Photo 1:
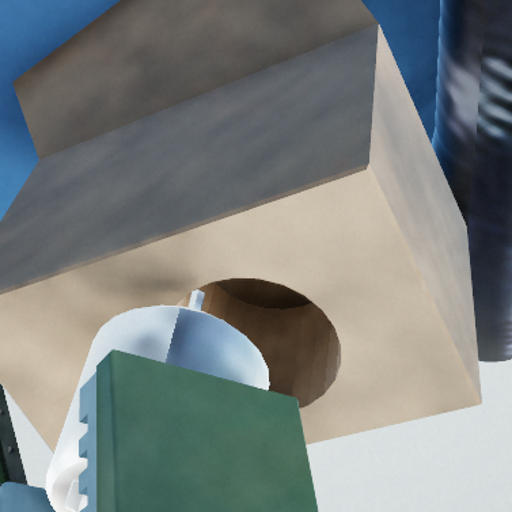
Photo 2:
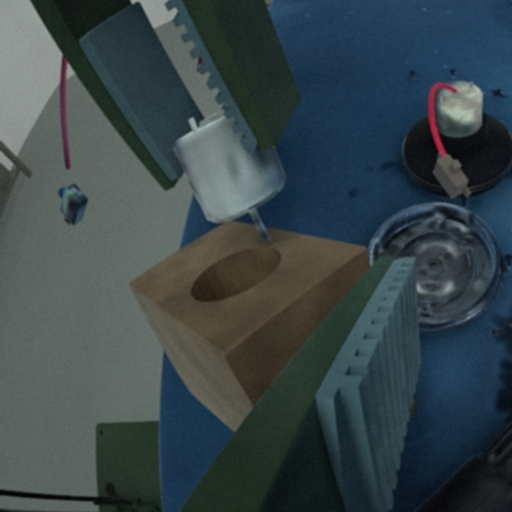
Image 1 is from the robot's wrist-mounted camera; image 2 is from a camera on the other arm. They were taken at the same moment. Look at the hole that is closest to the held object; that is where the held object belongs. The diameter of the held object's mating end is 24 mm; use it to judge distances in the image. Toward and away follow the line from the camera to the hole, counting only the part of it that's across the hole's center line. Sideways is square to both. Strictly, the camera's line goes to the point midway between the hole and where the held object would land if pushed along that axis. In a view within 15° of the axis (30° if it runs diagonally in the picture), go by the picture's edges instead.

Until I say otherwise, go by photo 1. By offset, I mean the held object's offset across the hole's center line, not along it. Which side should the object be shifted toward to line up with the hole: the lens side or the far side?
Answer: the far side
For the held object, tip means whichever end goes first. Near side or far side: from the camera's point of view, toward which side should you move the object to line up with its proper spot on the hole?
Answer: Far side
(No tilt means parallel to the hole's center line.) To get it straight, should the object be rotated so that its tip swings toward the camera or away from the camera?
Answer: Away from the camera
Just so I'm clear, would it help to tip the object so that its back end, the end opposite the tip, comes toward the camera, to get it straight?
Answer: Yes
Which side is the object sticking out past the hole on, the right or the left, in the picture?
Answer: left
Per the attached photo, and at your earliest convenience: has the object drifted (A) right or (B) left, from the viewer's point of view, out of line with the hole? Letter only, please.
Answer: B
